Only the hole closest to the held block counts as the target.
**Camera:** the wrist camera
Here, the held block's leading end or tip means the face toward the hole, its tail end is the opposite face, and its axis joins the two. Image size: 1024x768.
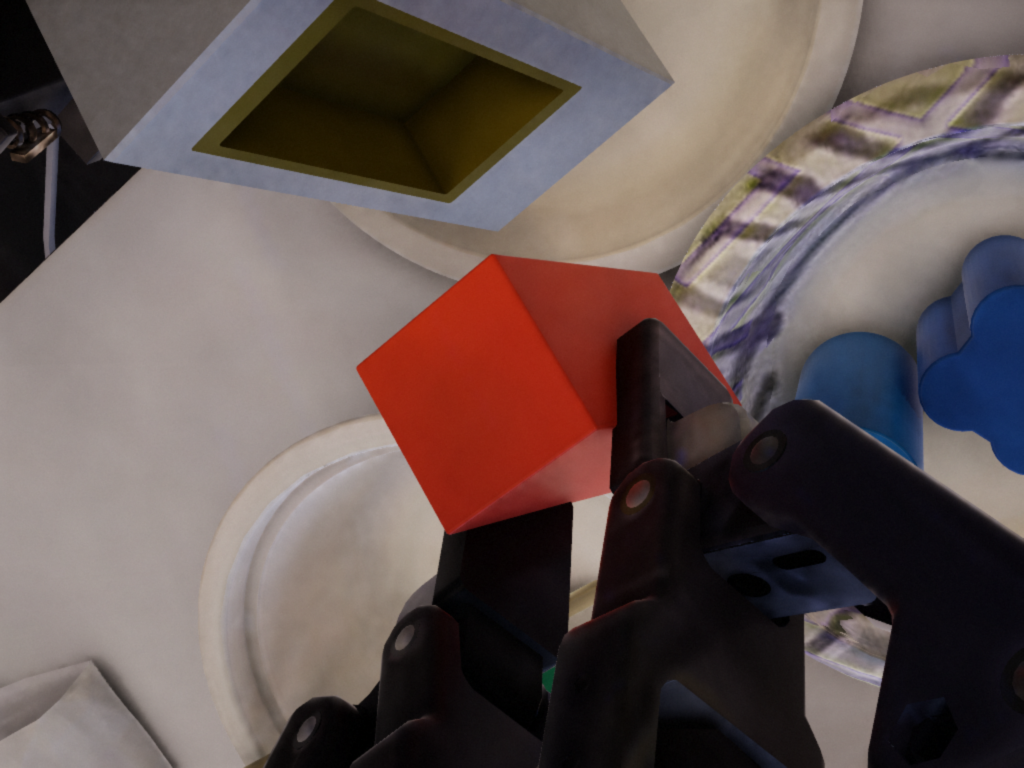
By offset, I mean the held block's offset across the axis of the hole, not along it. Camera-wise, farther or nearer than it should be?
Farther

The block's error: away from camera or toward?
Away from the camera.

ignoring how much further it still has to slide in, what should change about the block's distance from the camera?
make it closer
